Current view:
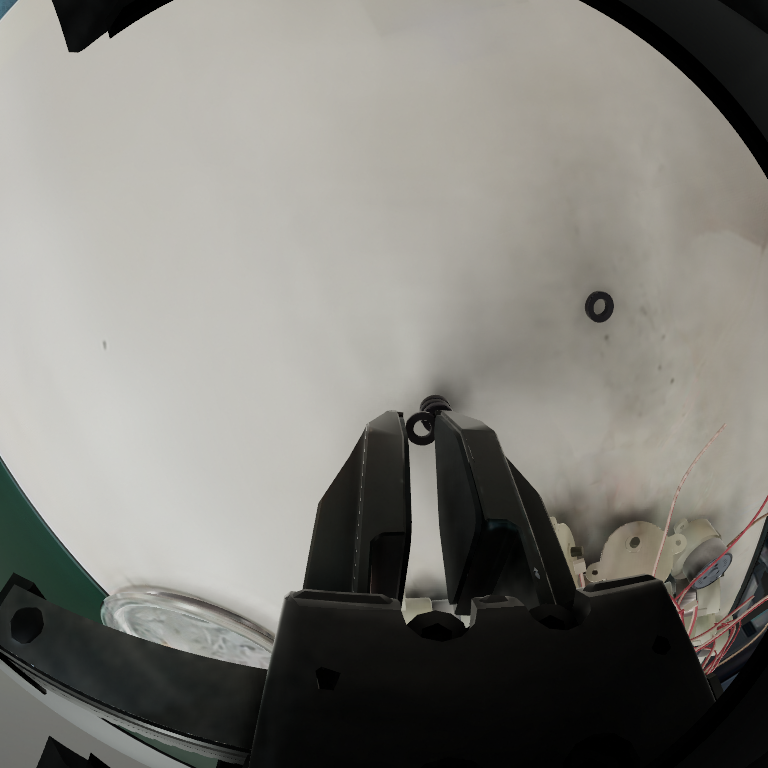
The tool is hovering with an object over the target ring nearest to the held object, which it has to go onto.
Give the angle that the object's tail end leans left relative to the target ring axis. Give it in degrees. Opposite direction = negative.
-3
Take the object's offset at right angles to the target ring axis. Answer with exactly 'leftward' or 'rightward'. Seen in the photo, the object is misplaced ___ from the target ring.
leftward
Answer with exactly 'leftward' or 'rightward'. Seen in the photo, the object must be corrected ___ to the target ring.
rightward
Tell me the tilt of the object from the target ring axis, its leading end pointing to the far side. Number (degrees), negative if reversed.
16
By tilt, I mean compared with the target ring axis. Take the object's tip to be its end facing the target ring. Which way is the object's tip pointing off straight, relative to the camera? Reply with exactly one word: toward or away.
away
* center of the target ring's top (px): [438, 419]
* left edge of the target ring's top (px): [422, 422]
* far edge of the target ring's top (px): [440, 434]
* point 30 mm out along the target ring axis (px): [451, 484]
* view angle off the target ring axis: 29 degrees
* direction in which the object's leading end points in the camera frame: [0.02, -0.12, 0.99]
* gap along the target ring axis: 3.2 mm
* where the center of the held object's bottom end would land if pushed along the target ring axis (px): [421, 422]
